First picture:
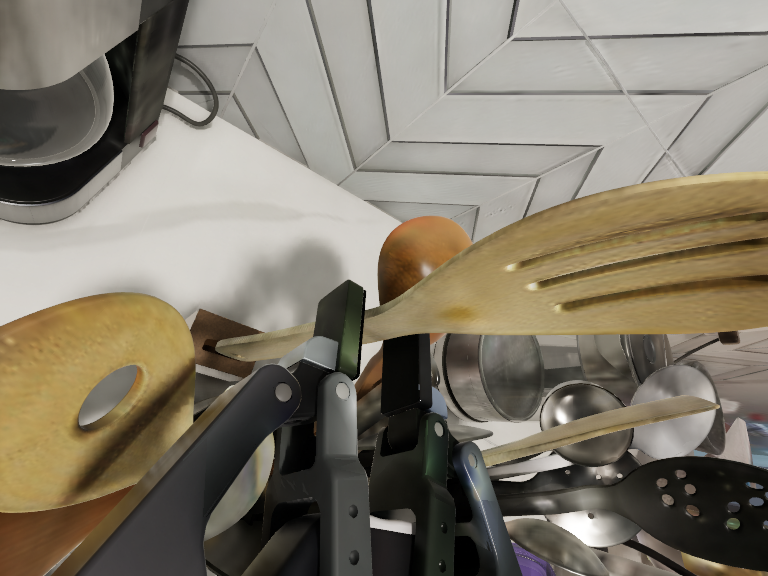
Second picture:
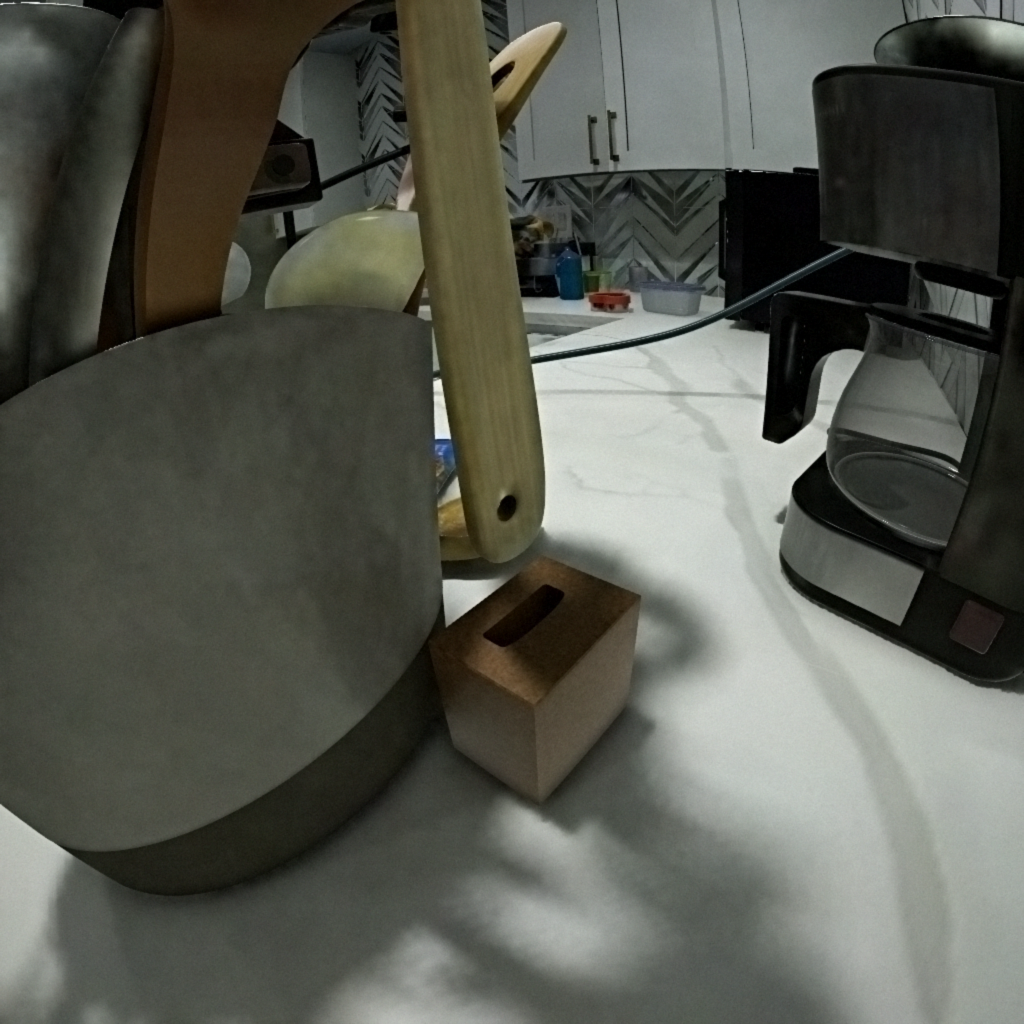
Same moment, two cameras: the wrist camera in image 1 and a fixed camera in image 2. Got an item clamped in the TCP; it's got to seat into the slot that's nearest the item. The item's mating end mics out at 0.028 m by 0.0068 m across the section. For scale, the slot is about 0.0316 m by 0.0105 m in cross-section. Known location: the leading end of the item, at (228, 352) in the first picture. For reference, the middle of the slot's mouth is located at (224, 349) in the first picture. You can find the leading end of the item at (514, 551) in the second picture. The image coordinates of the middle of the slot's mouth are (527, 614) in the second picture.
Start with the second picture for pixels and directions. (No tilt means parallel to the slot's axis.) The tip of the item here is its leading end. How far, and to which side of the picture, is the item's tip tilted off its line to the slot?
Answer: 2° to the right

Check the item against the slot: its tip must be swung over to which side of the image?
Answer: Left

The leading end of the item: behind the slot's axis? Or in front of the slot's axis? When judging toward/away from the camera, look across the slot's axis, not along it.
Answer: behind

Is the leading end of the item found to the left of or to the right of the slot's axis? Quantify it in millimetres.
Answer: left, 3 mm

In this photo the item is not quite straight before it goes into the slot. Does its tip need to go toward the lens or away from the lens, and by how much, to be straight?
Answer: Toward the lens, 3°

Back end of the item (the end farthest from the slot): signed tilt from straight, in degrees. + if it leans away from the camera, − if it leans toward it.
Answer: -3°

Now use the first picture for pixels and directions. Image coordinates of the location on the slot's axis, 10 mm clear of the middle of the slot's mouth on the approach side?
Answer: (227, 348)

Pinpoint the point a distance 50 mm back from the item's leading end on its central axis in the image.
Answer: (255, 346)

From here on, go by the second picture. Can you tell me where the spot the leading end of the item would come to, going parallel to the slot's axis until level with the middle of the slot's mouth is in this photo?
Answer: (518, 606)

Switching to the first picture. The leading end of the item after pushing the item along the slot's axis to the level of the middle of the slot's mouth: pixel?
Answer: (220, 354)
